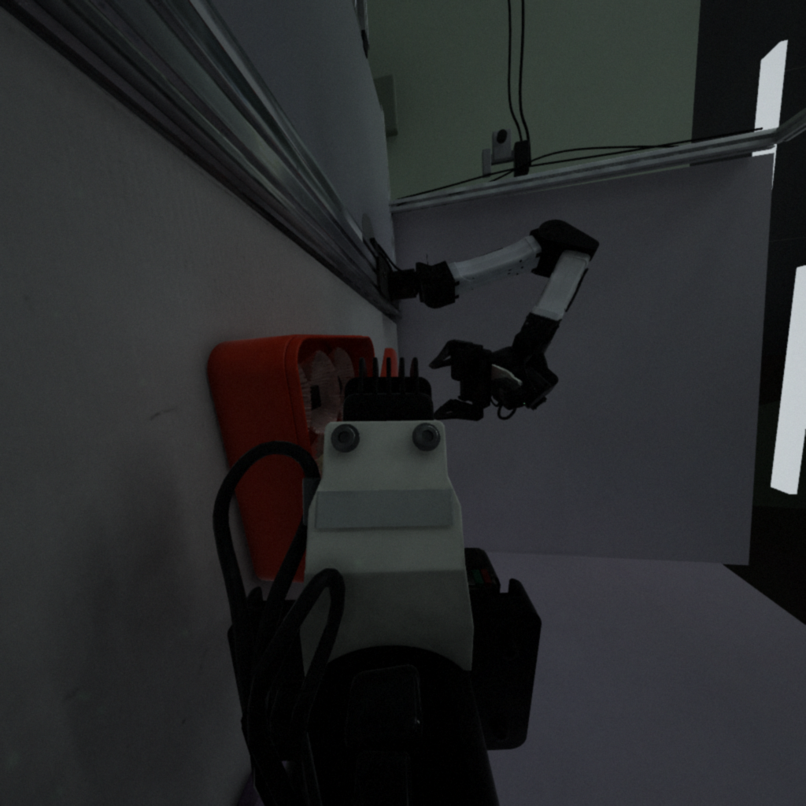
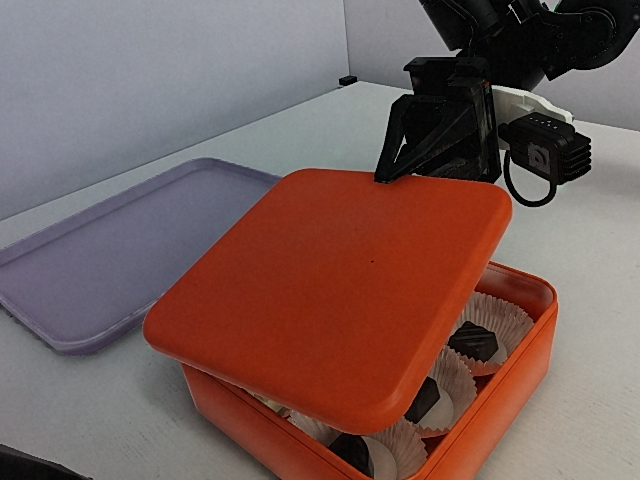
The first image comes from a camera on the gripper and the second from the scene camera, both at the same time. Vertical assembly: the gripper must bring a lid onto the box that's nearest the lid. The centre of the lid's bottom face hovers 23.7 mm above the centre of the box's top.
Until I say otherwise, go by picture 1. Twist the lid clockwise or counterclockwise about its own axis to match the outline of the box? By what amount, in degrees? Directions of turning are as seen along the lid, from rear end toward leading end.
clockwise, 8°

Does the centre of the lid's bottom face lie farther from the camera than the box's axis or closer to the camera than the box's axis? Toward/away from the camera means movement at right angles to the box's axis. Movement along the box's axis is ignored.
farther
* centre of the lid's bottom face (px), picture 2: (327, 269)
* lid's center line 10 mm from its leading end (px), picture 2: (323, 257)

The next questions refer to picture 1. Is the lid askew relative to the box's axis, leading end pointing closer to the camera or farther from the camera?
closer

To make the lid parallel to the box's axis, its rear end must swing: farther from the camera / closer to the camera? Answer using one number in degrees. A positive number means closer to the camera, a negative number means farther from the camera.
11

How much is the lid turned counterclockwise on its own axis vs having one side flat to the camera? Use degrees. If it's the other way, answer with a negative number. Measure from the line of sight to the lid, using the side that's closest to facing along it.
31
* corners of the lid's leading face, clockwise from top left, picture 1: (385, 344), (388, 478), (385, 626), (376, 398)
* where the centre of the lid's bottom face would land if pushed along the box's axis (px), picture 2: (331, 298)
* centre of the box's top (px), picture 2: (362, 310)

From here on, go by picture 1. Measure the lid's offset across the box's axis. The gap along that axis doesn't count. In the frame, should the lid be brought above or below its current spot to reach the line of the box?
Above
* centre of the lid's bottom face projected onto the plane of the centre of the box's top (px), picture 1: (362, 456)
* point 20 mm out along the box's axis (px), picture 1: (378, 433)
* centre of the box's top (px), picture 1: (358, 433)
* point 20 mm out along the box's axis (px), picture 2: (360, 285)
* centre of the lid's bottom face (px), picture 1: (385, 456)
